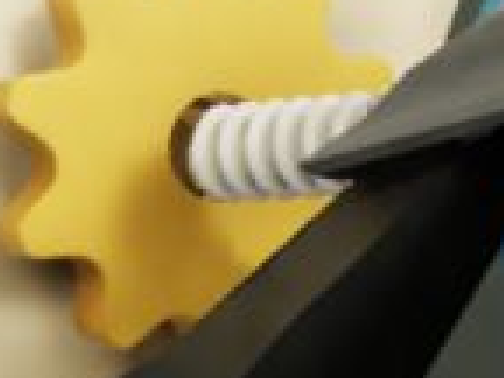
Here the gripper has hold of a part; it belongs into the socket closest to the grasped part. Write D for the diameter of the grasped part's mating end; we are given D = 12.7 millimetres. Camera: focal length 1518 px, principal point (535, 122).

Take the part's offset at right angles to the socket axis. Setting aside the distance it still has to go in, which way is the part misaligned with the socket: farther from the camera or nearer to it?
Nearer
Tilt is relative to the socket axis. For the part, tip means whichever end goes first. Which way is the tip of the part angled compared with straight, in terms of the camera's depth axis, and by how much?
Toward the camera, 23°
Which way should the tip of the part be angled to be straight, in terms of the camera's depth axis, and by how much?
Away from the camera, 23°
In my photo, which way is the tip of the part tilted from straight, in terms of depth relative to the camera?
Toward the camera
